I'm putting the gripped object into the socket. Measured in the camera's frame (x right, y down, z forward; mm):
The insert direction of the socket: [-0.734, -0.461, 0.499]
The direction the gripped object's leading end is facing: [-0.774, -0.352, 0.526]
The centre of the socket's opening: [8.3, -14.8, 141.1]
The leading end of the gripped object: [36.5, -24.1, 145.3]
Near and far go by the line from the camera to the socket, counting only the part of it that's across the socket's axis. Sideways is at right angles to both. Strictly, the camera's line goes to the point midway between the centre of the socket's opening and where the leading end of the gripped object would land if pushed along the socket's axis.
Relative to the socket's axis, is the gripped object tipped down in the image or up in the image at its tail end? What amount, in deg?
Up, 7°
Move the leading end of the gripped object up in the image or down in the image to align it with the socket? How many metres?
Down, 0.0195 m
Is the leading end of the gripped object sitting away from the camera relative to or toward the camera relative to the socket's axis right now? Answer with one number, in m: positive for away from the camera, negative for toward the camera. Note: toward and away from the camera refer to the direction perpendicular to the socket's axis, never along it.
0.0177
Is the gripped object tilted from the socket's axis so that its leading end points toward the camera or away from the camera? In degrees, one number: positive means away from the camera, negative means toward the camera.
1
